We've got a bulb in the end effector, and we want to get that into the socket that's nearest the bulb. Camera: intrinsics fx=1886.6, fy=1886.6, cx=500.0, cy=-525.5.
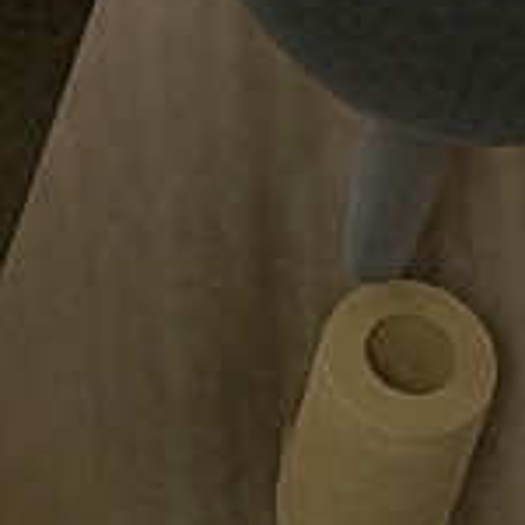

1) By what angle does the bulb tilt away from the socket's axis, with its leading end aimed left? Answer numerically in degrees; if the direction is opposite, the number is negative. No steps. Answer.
0
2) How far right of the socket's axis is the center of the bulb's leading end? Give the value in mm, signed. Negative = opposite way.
-6
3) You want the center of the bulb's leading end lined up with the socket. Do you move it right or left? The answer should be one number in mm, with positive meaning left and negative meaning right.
-6
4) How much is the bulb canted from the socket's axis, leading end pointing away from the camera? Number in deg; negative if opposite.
16
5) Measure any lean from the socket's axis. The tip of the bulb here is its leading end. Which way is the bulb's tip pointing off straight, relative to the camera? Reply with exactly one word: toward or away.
away
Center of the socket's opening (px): (410, 353)
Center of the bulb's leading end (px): (374, 256)
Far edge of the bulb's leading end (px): (384, 225)
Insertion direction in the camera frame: [-0.24, 0.87, 0.43]
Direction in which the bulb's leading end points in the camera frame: [-0.17, 0.73, 0.66]
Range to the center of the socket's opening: 21.2 cm
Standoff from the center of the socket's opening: 12 mm
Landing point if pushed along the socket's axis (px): (350, 336)
